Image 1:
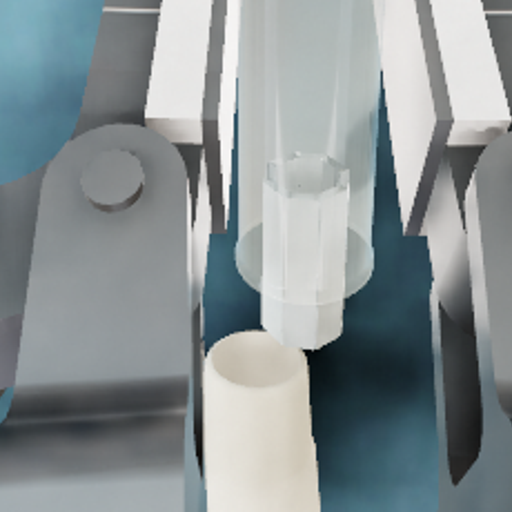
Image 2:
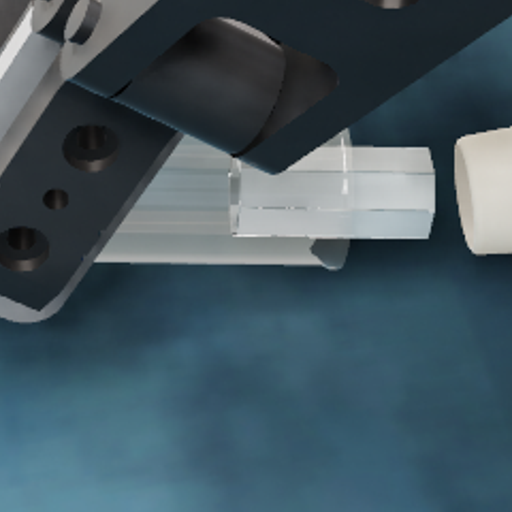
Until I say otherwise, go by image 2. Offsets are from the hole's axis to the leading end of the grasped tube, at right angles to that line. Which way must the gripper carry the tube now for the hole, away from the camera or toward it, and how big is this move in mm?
Toward the camera, 7.7 mm.

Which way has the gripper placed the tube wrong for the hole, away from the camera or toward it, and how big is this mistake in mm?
Away from the camera, 7.7 mm.

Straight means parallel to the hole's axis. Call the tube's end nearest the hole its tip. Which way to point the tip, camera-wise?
Toward the camera.

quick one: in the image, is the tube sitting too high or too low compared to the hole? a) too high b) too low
a

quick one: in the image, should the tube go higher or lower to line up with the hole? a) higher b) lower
b

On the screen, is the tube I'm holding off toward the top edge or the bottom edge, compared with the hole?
top

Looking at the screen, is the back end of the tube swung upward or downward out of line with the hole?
upward

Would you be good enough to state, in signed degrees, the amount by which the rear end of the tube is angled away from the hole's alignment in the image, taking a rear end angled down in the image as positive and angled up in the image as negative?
-8°
